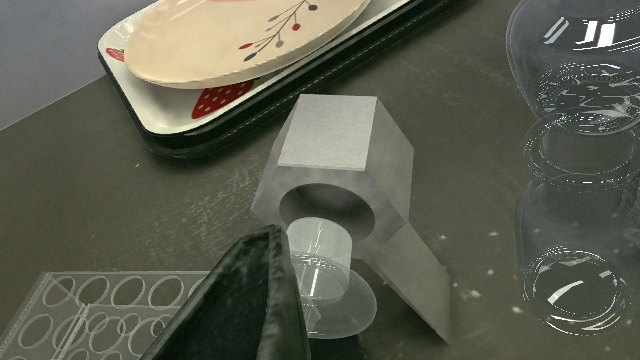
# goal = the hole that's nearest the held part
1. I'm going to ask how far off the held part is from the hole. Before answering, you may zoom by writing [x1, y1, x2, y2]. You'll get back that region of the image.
[240, 140, 420, 320]
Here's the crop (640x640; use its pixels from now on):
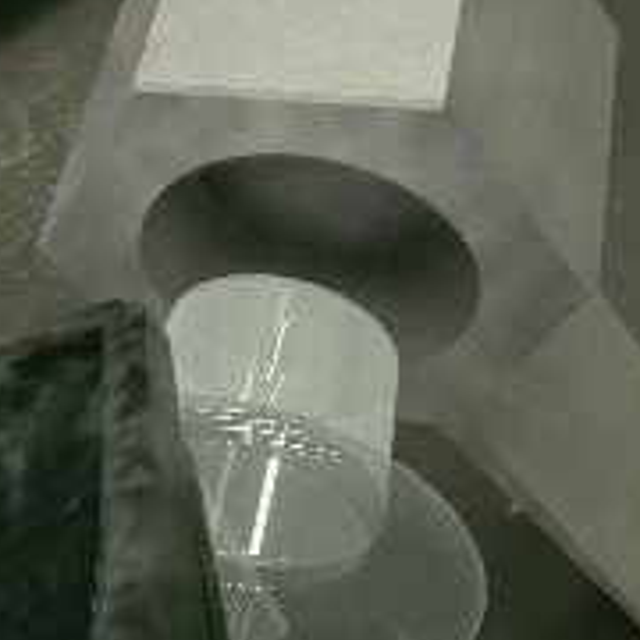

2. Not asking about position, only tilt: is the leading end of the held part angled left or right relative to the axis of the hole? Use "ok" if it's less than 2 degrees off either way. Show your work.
Leading end at (281, 351)
20 mm back along its center line: (231, 558)
If it were straight, that would be at (234, 560)
The difference has a component of 3.9 px left
At about 13.08 px/mm, that's 3.9 / 13.08 = 0.3 mm
Its tail end leans asin(0.3 / 20) = 1° that way, so its leading end points right
=> ok

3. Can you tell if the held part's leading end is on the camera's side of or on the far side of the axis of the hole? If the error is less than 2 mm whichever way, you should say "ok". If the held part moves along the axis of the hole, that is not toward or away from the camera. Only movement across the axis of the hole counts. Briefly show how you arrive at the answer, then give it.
Leading end at (281, 351), hole at (307, 272)
Gap along the axis ≈ 1.0 mm
Pushed straight in, it lands at (283, 341)
Its miss has a component of 73.3 px away from the camera
Scale that way ≈ 7.31 px/mm
Offset = 73.3 / 7.31 = 10.0 mm
=> Far side
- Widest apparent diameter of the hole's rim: 346 px
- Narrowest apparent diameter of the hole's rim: 214 px
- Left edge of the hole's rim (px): (139, 234)
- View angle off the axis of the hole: 52 degrees
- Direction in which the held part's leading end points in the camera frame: [0.19, -0.71, 0.68]
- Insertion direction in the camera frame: [0.18, -0.72, 0.67]
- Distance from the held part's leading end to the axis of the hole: 10.1 mm
